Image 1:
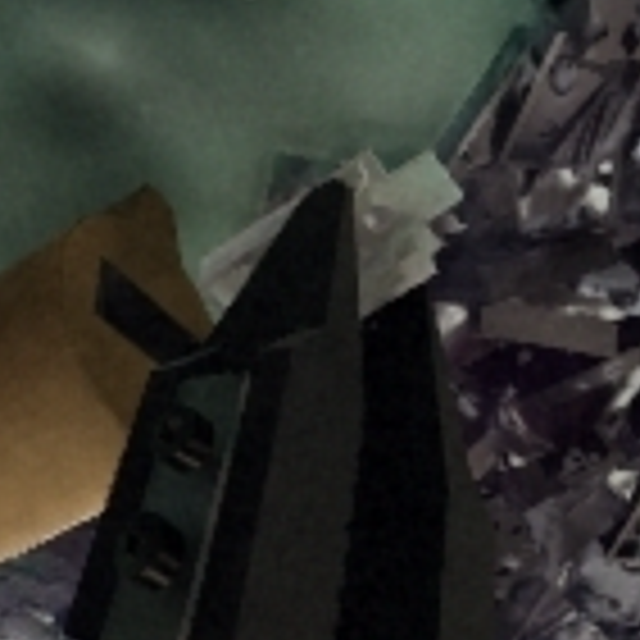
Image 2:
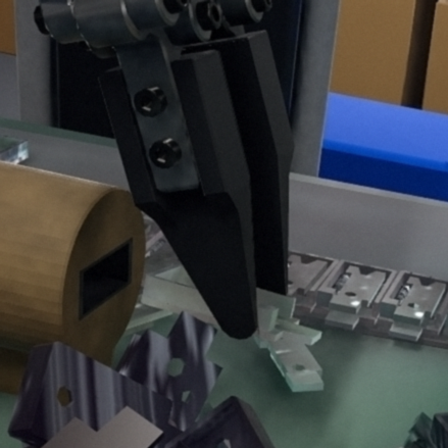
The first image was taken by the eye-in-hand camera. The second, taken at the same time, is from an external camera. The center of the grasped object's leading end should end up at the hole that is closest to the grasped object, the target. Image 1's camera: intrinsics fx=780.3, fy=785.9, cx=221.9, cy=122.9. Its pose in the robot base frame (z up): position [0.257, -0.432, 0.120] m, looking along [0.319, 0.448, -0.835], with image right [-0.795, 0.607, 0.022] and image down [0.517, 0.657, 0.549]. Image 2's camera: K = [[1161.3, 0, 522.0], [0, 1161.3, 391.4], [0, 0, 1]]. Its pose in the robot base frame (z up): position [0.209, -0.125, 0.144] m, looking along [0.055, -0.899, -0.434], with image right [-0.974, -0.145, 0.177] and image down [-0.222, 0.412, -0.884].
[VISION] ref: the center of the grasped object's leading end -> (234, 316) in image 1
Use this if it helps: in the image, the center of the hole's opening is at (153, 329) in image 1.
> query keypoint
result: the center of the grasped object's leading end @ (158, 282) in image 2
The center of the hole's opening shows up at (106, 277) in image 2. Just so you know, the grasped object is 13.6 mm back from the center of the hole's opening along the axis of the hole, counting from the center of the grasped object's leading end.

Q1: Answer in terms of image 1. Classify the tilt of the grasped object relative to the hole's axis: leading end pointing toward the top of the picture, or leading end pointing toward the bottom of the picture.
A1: Down
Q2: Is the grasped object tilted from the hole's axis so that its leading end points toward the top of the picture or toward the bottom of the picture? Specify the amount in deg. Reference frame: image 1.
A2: 3° down
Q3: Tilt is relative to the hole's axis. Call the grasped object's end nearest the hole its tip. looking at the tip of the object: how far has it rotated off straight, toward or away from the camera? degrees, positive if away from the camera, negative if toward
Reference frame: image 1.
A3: -3°
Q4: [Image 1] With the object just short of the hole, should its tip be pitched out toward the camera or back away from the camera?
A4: Back away from the camera
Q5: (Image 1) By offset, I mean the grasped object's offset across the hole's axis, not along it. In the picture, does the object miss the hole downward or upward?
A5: It misses downward in the picture.
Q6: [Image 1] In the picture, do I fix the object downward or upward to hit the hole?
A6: Fix it upward in the picture.
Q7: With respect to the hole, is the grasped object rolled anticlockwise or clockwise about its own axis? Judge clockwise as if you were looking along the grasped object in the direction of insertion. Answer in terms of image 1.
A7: Clockwise
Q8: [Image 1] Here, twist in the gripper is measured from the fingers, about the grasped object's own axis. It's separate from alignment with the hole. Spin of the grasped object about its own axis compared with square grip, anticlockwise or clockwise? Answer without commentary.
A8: Clockwise
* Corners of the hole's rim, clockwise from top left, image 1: (109, 265), (197, 342), (197, 392), (102, 314)
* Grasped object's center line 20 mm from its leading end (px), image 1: (343, 247)
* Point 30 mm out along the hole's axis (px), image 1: (311, 239)
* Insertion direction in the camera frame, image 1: [-0.79, 0.52, 0.32]
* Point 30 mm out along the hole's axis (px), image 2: (231, 306)
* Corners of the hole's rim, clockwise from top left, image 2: (83, 272), (129, 242), (127, 282), (82, 315)
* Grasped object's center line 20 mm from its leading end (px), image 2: (243, 306)
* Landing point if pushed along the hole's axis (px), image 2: (100, 269)
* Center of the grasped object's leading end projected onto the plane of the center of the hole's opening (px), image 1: (164, 354)
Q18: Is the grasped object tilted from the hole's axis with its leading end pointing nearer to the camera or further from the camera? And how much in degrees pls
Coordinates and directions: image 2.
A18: 2° nearer
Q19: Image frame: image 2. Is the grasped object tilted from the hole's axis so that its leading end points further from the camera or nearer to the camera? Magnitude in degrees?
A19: 2° nearer
